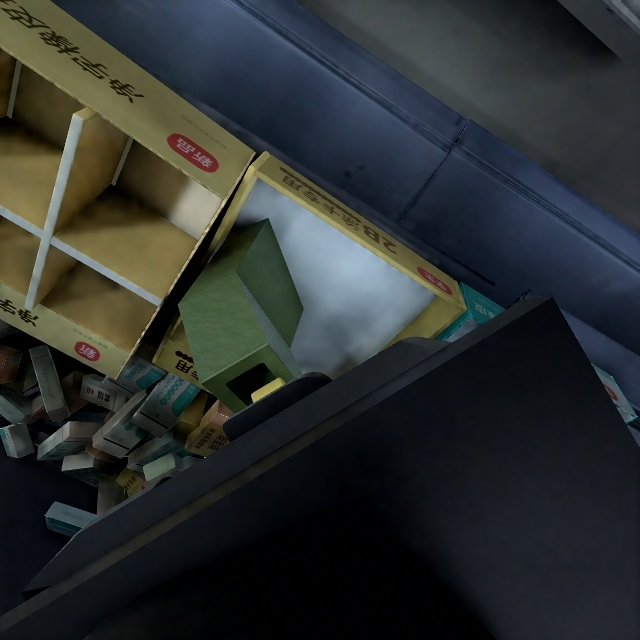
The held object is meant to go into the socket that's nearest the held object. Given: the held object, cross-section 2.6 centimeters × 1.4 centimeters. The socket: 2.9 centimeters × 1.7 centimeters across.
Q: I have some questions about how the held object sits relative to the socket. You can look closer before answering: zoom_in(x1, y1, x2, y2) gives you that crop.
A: zoom_in(210, 320, 360, 470)
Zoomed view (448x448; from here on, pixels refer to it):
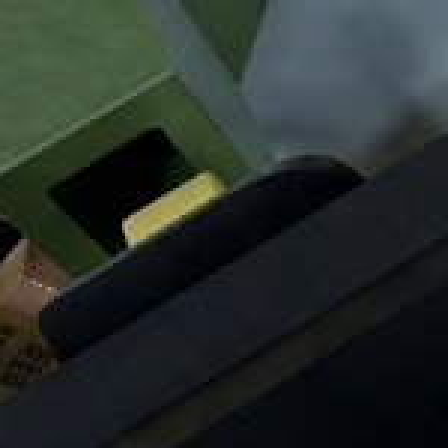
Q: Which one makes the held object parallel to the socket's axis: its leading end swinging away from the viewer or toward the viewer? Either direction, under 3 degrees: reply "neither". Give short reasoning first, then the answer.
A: Leading end at (204, 242)
10 mm back along its center line: (227, 295)
If it were straight, that would be at (229, 299)
The difference has a component of 3.8 px toward the viewer
At about 4.08 px/mm, that's 3.8 / 4.08 = 0.9 mm
Its back end leans asin(0.9 / 10) = 5° that way, so its leading end points away from the viewer
Answer: Toward
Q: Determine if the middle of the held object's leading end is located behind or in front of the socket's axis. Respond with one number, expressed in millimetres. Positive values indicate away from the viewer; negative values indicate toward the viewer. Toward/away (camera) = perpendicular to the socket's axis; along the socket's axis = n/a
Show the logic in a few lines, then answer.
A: Leading end at (204, 242), socket at (148, 210)
Gap along the axis ≈ 4.4 mm
Pushed straight in, it lands at (194, 218)
Its miss has a component of 25.7 px away from the viewer
Scale that way ≈ 4.31 px/mm
Offset = 25.7 / 4.31 = 6.0 mm
Answer: +6.0
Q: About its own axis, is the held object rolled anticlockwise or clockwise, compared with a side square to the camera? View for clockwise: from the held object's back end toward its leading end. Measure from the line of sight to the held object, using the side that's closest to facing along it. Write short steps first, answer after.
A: Across its leading end, its midline runs from (161, 268) to (248, 216)
Square to the camera, that would run from (157, 262) to (251, 221)
So it's rolled about 11° anticlockwise
Answer: Anticlockwise
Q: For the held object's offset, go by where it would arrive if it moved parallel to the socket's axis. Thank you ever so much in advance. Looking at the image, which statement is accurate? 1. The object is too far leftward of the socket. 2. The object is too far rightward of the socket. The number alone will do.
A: 2
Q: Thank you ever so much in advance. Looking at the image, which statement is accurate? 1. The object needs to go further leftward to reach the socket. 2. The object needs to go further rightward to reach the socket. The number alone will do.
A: 1
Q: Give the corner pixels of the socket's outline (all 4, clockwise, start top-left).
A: (42, 191), (157, 124), (242, 226), (140, 286)
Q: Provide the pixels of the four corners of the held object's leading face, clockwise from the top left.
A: (117, 218), (209, 164), (284, 263), (201, 312)
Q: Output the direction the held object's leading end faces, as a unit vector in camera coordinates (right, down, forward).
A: [-0.37, -0.58, 0.73]
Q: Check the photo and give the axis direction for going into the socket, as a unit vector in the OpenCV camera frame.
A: [-0.39, -0.64, 0.67]
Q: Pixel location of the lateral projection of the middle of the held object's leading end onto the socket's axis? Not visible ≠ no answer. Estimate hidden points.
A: (158, 234)
